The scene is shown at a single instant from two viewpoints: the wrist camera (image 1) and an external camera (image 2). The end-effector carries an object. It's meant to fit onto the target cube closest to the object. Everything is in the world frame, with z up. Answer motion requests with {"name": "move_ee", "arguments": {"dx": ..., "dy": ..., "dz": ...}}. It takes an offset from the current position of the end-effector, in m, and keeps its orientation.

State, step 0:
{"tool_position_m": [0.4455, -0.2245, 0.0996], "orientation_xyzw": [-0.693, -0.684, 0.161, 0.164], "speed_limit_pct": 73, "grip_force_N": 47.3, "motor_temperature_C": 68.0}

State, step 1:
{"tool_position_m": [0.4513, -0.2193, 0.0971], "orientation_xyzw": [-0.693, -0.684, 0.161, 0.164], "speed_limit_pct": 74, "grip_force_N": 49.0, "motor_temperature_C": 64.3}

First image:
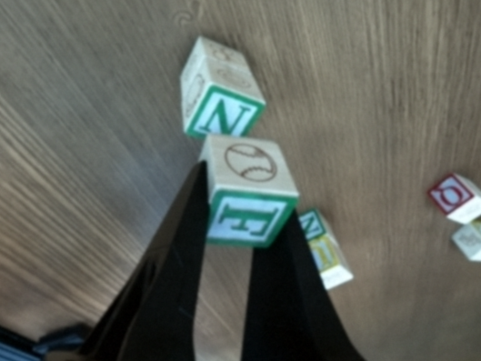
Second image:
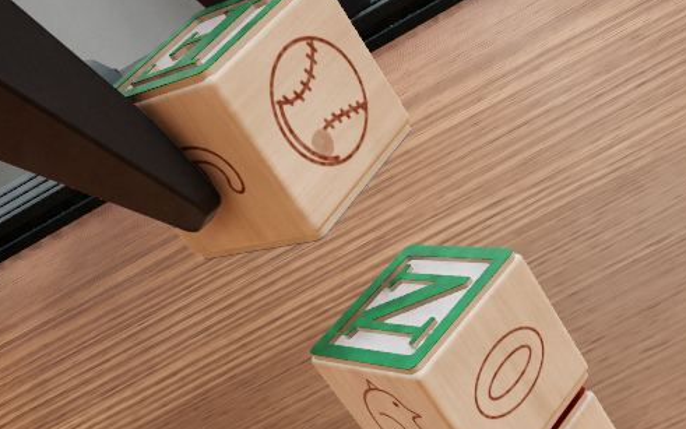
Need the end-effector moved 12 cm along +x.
{"name": "move_ee", "arguments": {"dx": 0.1200, "dy": 0.0000, "dz": 0.0000}}
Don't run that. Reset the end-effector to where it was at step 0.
{"name": "move_ee", "arguments": {"dx": -0.0058, "dy": -0.0052, "dz": 0.0025}}
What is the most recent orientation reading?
[-0.693, -0.684, 0.161, 0.164]
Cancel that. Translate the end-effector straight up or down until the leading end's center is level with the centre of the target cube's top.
{"name": "move_ee", "arguments": {"dx": 0.0000, "dy": 0.0000, "dz": -0.0249}}
